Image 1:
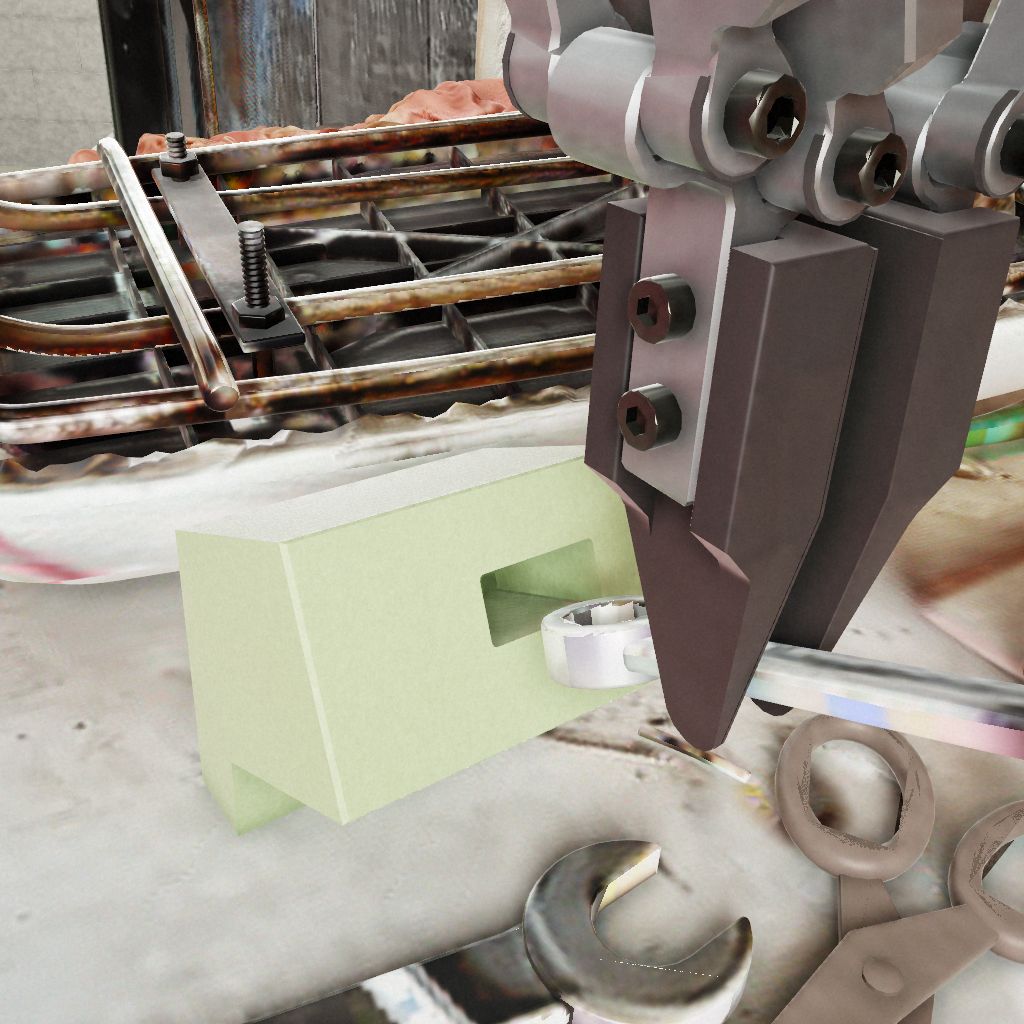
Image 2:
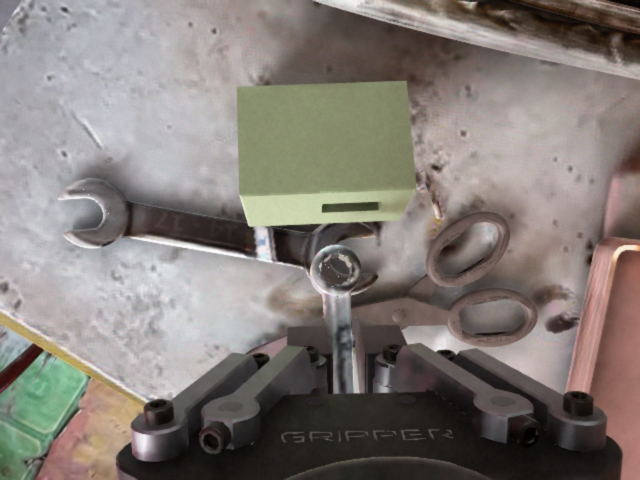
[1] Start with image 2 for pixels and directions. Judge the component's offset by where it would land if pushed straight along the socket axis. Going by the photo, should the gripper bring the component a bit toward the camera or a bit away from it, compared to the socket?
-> A bit toward the camera, 1.9 mm.

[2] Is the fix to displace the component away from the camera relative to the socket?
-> No

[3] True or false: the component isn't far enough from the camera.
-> False

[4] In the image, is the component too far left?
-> Yes
